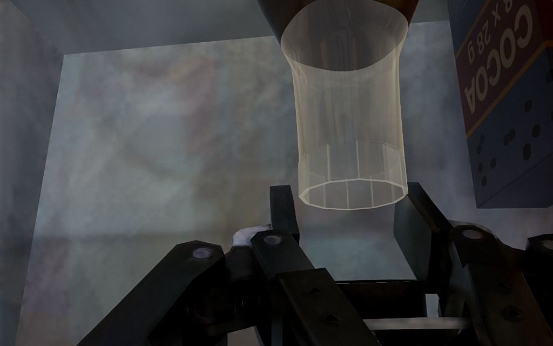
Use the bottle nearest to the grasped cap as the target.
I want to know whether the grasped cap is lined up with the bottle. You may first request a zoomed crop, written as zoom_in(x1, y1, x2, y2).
zoom_in(270, 130, 480, 340)
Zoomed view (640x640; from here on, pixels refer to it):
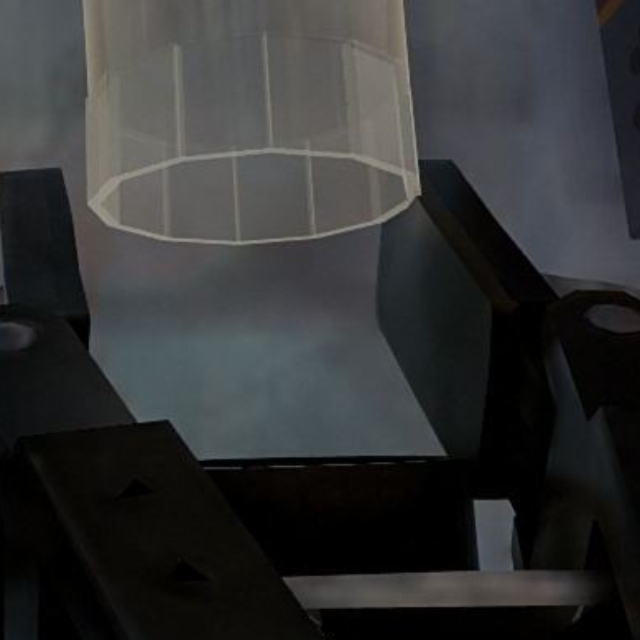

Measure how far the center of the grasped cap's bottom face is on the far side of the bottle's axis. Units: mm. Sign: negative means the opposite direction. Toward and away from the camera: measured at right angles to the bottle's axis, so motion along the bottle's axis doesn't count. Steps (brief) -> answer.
Leading end at [262, 460], bottle at [252, 202]
Gap along the axis ≈ 26.9 mm
Pushed straight on, it lands at [248, 208]
Its miss has a component of 5.8 px further from the camera
Scale that way ≈ 2.57 px/mm
Offset = 5.8 / 2.57 = 2.3 mm
Answer: 2.3

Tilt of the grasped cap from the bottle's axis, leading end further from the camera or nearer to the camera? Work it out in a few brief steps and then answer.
If it were straight, the grasped cap would be seen about 84° from end-on
It's seen about 92° from end-on
Its back end leans 92 - 84 = 8° further from the camera, so its leading end points nearer to the camera
Answer: Nearer

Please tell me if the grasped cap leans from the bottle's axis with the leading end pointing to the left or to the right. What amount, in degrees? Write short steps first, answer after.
Leading end at [262, 460]
10 mm back along its center line: [267, 561]
If it were straight, that would be at [267, 561]
The difference has a component of 0.3 px to the right
At about 10.04 px/mm, that's 0.3 / 10.04 = 0.0 mm
Its back end leans asin(0.0 / 10) = 0° that way
Answer: 0°
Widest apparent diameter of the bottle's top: 334 px
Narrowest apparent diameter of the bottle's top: 93 px
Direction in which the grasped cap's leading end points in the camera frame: [-0.03, -0.98, 0.20]
